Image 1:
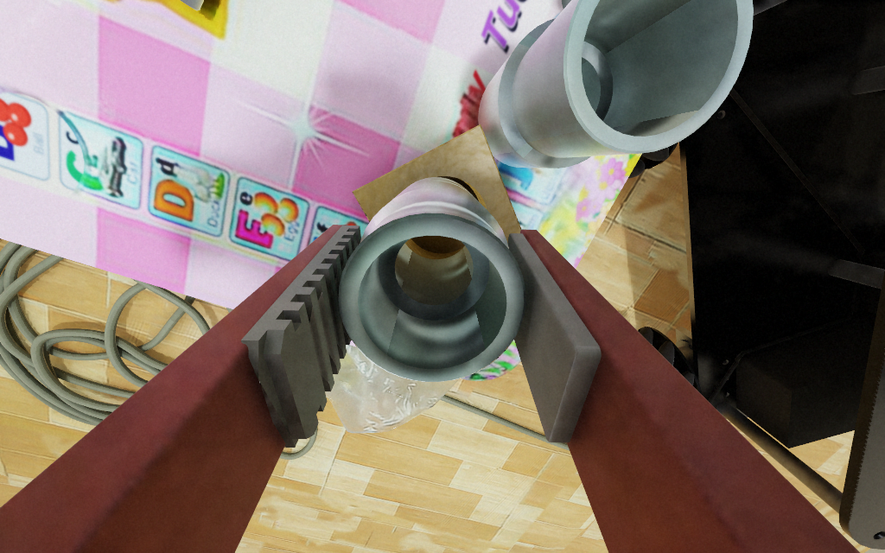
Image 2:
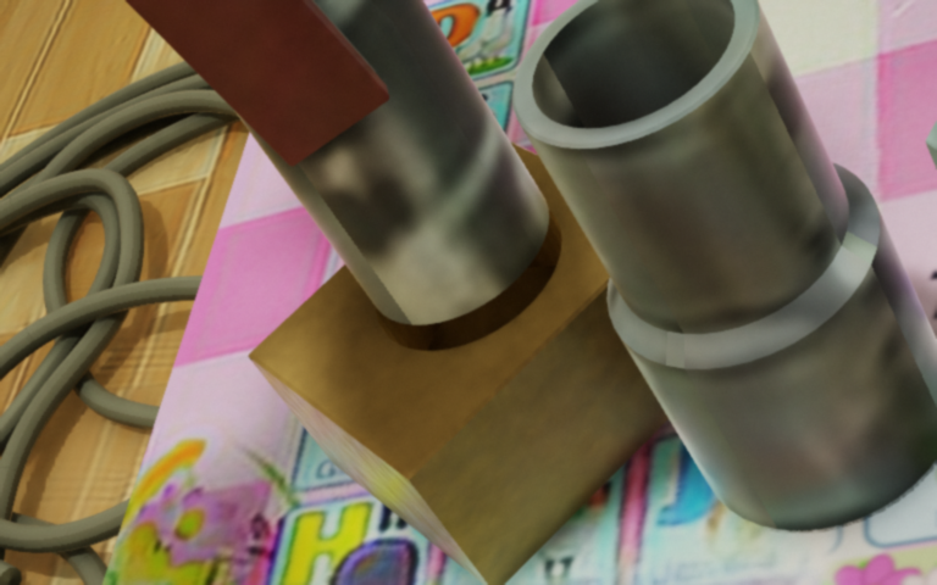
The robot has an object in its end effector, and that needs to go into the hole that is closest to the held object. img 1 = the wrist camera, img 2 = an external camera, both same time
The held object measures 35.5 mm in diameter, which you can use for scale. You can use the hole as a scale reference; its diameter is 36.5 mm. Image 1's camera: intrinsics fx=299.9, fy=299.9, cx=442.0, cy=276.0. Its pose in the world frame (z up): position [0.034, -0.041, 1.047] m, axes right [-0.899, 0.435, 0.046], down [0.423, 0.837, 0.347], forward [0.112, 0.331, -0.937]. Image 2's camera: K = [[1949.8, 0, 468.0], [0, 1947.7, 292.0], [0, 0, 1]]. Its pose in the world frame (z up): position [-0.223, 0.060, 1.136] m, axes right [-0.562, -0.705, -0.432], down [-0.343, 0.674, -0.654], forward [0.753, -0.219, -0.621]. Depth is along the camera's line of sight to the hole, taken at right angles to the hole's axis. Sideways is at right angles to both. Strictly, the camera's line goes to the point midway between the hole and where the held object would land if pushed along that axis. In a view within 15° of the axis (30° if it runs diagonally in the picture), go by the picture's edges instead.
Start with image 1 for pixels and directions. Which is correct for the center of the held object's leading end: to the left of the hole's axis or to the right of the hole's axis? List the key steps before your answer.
Leading end at (435, 224), hole at (444, 223)
Gap along the axis ≈ 2.6 mm
Pushed straight in, it lands at (435, 222)
Its miss has a component of 8.3 px to the left
Scale that way ≈ 2.45 px/mm
Offset = 8.3 / 2.45 = 3.4 mm
So: Left
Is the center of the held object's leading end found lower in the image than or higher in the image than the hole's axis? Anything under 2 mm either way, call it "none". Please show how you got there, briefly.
Leading end at (435, 224), hole at (444, 223)
Gap along the axis ≈ 2.6 mm
Pushed straight in, it lands at (435, 222)
Its miss has a component of 0.6 px toward the top of the picture
Scale that way ≈ 2.45 px/mm
Offset = 0.6 / 2.45 = 0.2 mm
So: none
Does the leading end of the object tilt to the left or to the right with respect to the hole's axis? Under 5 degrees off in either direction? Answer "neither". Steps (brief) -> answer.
Leading end at (435, 224)
50 mm back along its center line: (434, 264)
If it were straight, that would be at (441, 261)
The difference has a component of 6.9 px to the left
At about 4.12 px/mm, that's 6.9 / 4.12 = 1.7 mm
Its back end leans asin(1.7 / 50) = 2° that way, so its leading end points to the right
So: neither
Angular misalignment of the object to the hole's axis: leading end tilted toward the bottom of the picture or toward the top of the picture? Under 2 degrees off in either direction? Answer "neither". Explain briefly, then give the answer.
Leading end at (435, 224)
50 mm back along its center line: (434, 264)
If it were straight, that would be at (441, 261)
The difference has a component of 2.5 px toward the bottom of the picture
At about 3.93 px/mm, that's 2.5 / 3.93 = 0.6 mm
Its back end leans asin(0.6 / 50) = 1° that way, so its leading end points toward the top of the picture
So: neither
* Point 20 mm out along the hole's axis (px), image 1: (447, 233)
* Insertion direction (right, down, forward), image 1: [-0.05, -0.35, 0.94]
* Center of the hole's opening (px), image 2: (467, 271)
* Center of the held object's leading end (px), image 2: (458, 249)
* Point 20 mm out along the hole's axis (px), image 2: (416, 193)
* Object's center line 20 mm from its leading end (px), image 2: (405, 170)
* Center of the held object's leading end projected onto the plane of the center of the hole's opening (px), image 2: (464, 259)
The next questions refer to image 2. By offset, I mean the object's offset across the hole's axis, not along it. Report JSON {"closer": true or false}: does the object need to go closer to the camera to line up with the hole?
{"closer": true}
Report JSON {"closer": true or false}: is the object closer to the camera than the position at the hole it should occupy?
{"closer": false}
